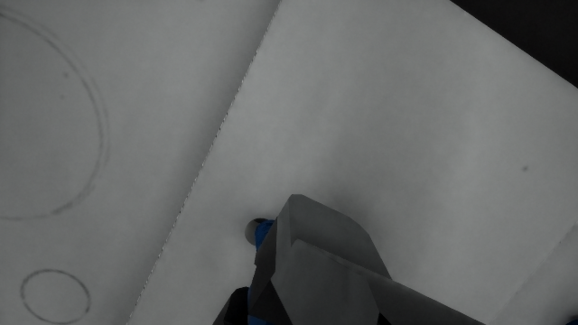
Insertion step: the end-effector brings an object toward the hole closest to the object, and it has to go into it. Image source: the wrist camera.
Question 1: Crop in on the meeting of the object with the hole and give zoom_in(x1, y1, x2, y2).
zoom_in(210, 180, 310, 280)
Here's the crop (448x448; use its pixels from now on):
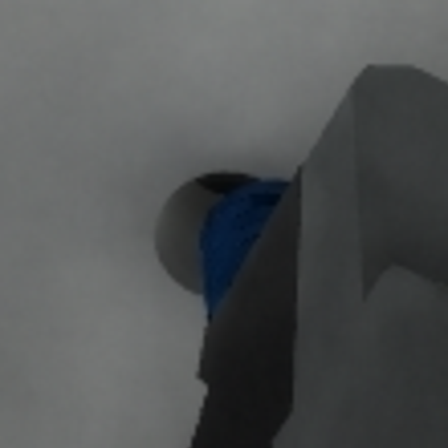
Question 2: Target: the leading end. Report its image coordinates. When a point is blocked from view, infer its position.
[266, 231]
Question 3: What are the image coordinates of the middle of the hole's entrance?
[226, 237]
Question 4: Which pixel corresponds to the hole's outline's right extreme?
[297, 243]
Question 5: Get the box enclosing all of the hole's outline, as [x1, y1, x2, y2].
[156, 174, 296, 300]
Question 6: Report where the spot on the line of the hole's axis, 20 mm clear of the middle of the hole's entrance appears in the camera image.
[201, 446]
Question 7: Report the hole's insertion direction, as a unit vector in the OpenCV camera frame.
[-0.04, -0.26, 0.97]
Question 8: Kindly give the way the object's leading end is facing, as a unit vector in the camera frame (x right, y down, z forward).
[-0.16, -0.38, 0.91]
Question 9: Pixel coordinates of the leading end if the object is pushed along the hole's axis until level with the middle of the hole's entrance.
[267, 212]
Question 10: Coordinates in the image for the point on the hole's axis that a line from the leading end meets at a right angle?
[224, 257]
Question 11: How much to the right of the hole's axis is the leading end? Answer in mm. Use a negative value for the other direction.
+2.5
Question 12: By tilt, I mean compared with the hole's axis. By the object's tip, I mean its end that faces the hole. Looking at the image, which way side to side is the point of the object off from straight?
Left
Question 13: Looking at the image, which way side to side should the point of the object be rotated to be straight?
Right
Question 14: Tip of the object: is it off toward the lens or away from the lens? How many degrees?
Toward the lens, 7°
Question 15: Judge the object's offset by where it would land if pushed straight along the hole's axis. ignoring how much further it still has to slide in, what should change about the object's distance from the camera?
make it farther
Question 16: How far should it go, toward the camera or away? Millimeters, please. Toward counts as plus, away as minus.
-2.0 mm
